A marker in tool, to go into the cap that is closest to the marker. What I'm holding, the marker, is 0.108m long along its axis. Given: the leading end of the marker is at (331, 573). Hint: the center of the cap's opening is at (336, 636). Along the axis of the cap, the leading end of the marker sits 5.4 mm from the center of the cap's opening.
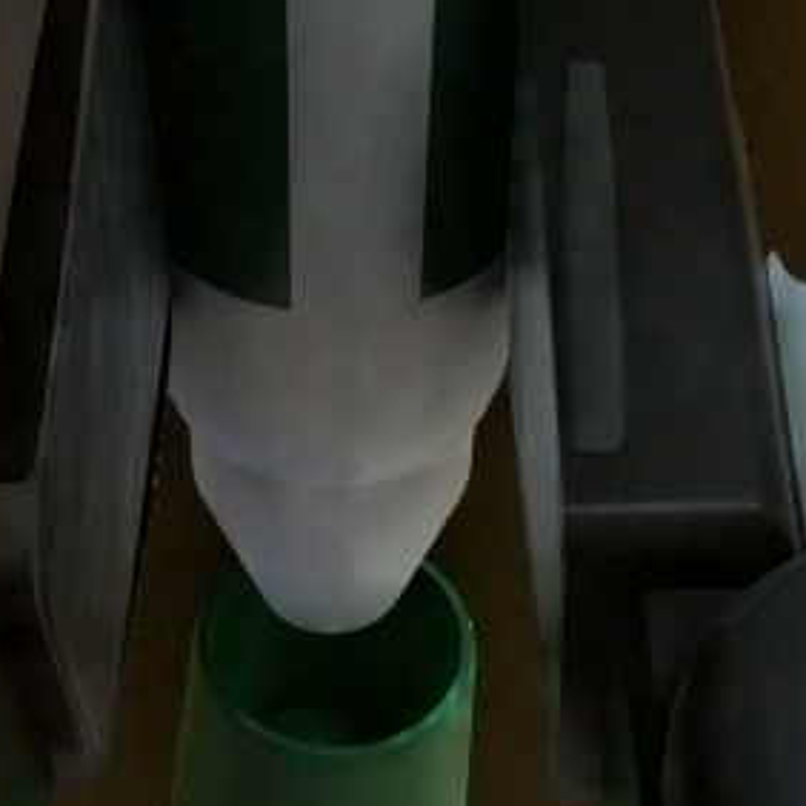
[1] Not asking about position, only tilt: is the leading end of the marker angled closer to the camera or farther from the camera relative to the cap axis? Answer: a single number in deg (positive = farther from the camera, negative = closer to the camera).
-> 0

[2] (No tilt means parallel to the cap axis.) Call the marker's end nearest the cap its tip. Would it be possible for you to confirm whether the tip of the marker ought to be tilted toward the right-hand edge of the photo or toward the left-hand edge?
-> It ought to be tilted toward the left-hand edge.

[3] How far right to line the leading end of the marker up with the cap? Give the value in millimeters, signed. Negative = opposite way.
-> 0.6
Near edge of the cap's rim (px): (325, 747)
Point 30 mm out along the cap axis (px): (376, 244)
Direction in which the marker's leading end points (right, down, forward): [-0.04, 0.76, 0.65]
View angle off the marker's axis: 38 degrees
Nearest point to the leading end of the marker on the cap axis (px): (342, 576)
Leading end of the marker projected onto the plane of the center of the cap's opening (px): (325, 633)
